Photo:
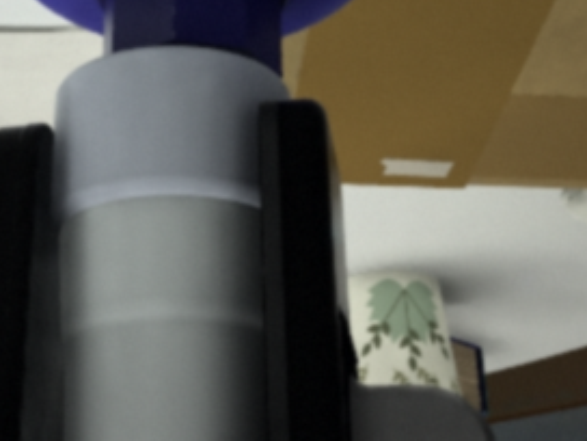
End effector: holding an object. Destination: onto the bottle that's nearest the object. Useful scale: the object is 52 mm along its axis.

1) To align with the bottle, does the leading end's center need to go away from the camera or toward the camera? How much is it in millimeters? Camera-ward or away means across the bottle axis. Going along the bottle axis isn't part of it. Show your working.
Leading end at [173, 98], bottle at [191, 84]
Gap along the axis ≈ 1.9 mm
Pushed straight on, it lands at [174, 82]
Its miss has a component of 1.7 px toward the camera
Scale that way ≈ 4.17 px/mm
Offset = 1.7 / 4.17 = 0.4 mm
Answer: away, 0.4 mm
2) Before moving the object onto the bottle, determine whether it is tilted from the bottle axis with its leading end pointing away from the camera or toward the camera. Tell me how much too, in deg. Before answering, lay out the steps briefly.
If it were straight, the object would be seen about 64° from end-on
It's seen about 65° from end-on
Its rear end leans 65 - 64 = 1° away from the camera, so its leading end points toward the camera
Answer: toward, 1°
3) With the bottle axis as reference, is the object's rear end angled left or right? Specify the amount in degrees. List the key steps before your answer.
Leading end at [173, 98]
30 mm back along its center line: [171, 383]
If it were straight, that would be at [167, 382]
The difference has a component of 4.3 px right
At about 10.5 px/mm, that's 4.3 / 10.5 = 0.4 mm
Its rear end leans asin(0.4 / 30) = 1° that way, so its leading end points left
Answer: right, 1°
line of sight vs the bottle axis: 63°
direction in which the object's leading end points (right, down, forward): [-0.02, -0.88, 0.47]
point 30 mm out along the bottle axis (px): [187, 363]
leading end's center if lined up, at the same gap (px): [191, 100]
